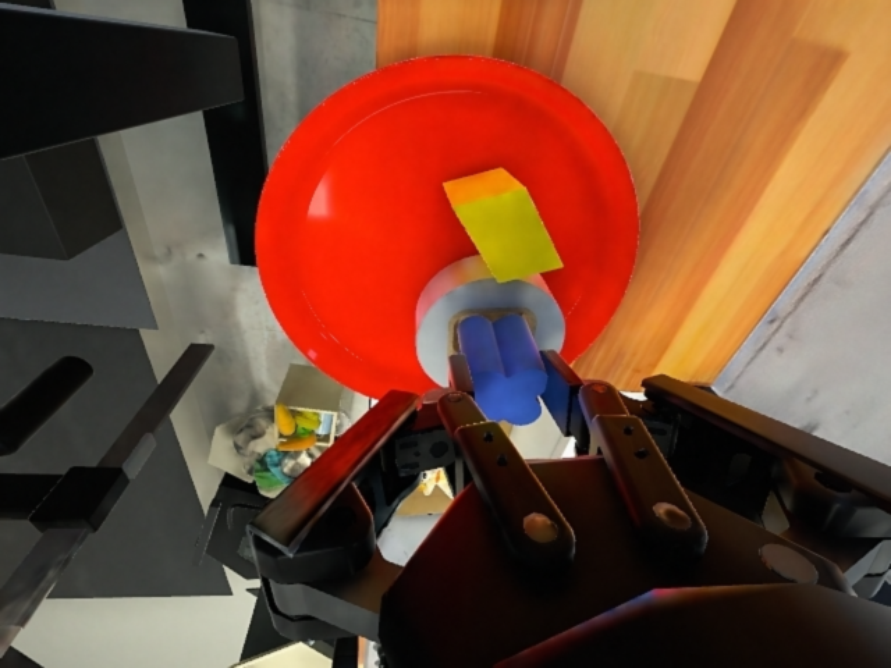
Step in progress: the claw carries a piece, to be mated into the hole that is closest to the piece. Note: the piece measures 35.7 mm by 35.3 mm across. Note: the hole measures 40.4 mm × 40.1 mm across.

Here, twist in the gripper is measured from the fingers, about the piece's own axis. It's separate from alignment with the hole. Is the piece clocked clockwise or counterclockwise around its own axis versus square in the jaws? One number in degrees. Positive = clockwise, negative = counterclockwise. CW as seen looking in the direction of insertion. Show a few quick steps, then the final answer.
Across its leading end, its midline runs from (456, 344) to (524, 342)
Square in the fingers, that would run from (456, 345) to (524, 341)
So it's rolled about 2° clockwise
=> 2

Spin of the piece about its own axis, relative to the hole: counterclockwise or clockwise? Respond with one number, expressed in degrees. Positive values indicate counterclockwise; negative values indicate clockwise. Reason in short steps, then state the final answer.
Across its leading end, its midline runs from (456, 344) to (524, 342)
Matched to the hole, that would run from (456, 344) to (524, 342)
So it's rolled about 0°
=> 0

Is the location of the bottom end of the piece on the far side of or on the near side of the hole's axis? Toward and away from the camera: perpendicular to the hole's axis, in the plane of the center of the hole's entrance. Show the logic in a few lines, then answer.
Leading end at (490, 343), hole at (490, 344)
Gap along the axis ≈ 3.4 mm
Pushed straight in, it lands at (489, 339)
Its miss has a component of 5.5 px to the near side
Scale that way ≈ 1.48 px/mm
Offset = 5.5 / 1.48 = 3.7 mm
=> Near side

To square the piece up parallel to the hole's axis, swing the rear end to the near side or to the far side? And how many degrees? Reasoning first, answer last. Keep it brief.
If it were straight, the piece would be seen about 39° from end-on
It's seen about 40° from end-on
Its rear end leans 40 - 39 = 1° to the far side, so its leading end points to the near side
=> Near side, 1°

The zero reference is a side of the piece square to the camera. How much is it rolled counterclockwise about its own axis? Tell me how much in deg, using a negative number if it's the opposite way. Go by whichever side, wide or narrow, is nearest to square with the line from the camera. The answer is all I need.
-16

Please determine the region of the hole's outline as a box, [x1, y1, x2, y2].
[451, 311, 533, 374]

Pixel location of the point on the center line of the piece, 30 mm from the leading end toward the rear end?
(501, 384)

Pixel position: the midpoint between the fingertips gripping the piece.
(500, 370)

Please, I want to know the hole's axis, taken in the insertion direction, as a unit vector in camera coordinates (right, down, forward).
[-0.07, -0.59, 0.80]

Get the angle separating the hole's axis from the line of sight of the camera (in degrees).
39°

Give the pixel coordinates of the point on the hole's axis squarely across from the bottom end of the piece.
(491, 348)

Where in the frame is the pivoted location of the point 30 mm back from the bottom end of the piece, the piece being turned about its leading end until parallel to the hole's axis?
(501, 383)
